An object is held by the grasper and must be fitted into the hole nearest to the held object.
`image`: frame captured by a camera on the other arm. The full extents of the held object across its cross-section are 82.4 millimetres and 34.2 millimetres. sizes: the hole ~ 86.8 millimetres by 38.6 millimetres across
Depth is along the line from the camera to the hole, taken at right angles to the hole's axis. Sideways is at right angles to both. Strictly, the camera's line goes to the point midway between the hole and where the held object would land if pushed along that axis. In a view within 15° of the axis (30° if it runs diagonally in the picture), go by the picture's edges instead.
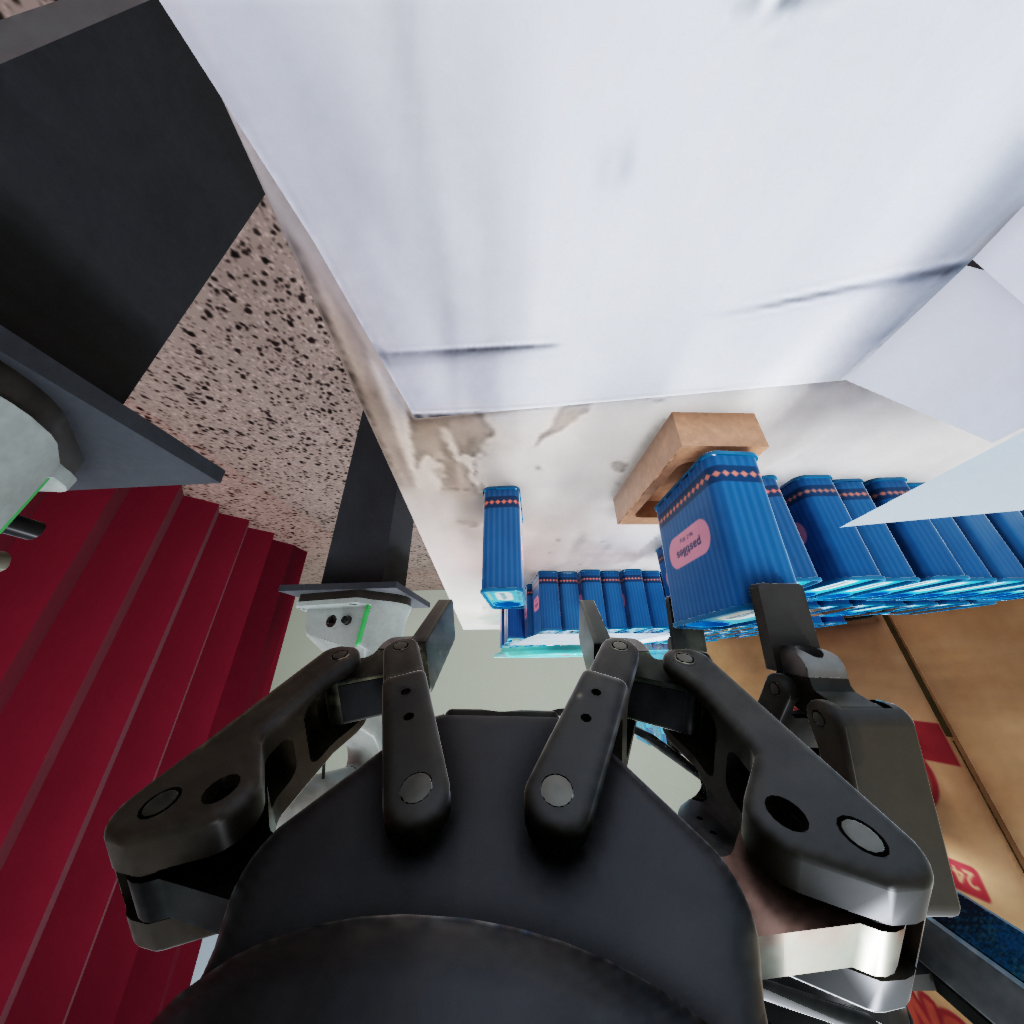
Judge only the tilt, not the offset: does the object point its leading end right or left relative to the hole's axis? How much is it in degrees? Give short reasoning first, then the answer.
Leading end at [698, 485]
50 mm back along its center line: [713, 552]
If it were straight, that would be at [718, 552]
The difference has a component of 5.1 px left
At about 1.79 px/mm, that's 5.1 / 1.79 = 2.8 mm
Its tail end leans asin(2.8 / 50) = 3° that way, so its leading end points right
Answer: 3 deg right
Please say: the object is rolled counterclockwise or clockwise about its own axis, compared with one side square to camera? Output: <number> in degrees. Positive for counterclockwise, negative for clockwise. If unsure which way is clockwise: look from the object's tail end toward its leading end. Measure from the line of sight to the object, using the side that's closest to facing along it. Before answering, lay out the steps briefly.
Across its leading end, its midline runs from [674, 484] to [722, 486]
Square to the camera, that would run from [672, 490] to [726, 479]
So it's rolled about 33° clockwise
Answer: -33
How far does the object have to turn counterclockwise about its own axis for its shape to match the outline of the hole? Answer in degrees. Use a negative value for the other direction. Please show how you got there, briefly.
Across its leading end, its midline runs from [674, 484] to [722, 486]
Matched to the hole, that would run from [674, 483] to [721, 486]
So it's rolled about 2° counterclockwise
Answer: -2
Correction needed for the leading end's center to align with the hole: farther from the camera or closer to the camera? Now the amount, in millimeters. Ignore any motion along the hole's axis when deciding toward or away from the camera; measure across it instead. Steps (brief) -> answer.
Leading end at [698, 485], hole at [677, 493]
Gap along the axis ≈ 4.5 mm
Pushed straight in, it lands at [696, 480]
Its miss has a component of 8.8 px closer to the camera
Scale that way ≈ 0.58 px/mm
Offset = 8.8 / 0.58 = 15.2 mm
Answer: 15.2 mm farther
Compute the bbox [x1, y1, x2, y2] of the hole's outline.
[632, 461, 739, 517]
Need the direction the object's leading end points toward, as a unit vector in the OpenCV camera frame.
[0.05, -0.90, 0.43]
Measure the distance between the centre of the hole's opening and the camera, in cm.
28.3 cm
